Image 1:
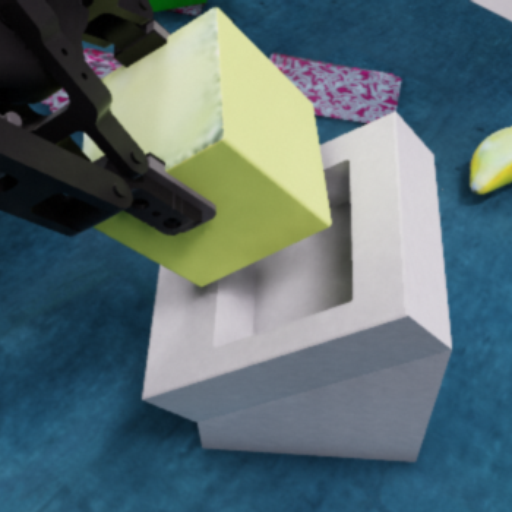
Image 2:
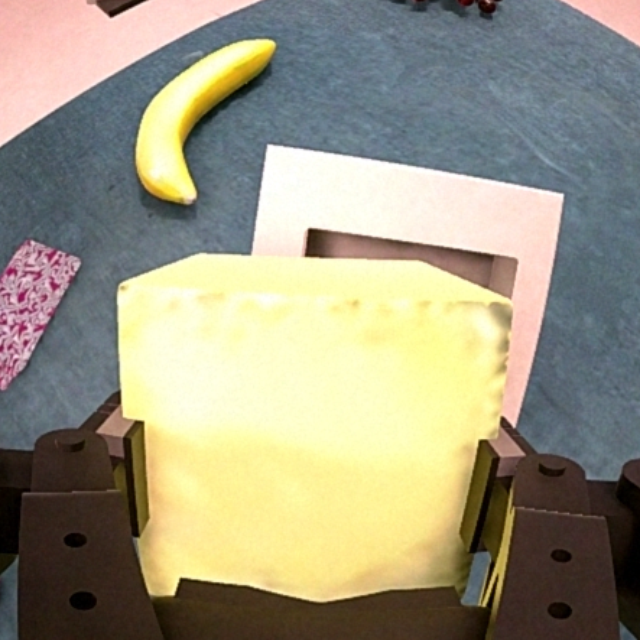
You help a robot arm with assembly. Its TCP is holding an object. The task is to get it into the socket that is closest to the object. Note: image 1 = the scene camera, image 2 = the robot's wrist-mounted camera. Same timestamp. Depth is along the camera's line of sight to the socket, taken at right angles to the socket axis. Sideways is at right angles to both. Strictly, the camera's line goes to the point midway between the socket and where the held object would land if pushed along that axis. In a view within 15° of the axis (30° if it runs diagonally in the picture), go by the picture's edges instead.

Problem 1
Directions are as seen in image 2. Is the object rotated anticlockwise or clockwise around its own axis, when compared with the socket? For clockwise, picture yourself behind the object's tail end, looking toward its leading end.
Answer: Anticlockwise
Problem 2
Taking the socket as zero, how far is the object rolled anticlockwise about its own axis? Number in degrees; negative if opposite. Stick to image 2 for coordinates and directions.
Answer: +6
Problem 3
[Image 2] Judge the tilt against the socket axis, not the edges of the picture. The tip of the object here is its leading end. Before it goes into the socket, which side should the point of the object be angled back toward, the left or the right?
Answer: It should be angled back toward the right.
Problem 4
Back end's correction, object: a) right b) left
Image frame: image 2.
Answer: b
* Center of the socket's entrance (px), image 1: (282, 252)
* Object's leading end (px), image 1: (259, 194)
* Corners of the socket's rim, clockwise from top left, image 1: (224, 212), (350, 158), (353, 301), (212, 348)
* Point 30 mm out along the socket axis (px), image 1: (237, 219)
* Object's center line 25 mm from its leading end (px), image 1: (223, 167)
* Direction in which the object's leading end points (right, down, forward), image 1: [0.49, 0.40, 0.77]
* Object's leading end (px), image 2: (305, 367)
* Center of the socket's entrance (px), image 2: (397, 349)
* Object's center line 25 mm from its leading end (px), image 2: (305, 396)
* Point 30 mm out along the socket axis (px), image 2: (411, 381)
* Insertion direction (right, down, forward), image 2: [0.03, -0.05, 1.00]
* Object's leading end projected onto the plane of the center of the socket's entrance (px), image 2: (306, 358)
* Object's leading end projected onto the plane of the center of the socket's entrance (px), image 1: (271, 203)
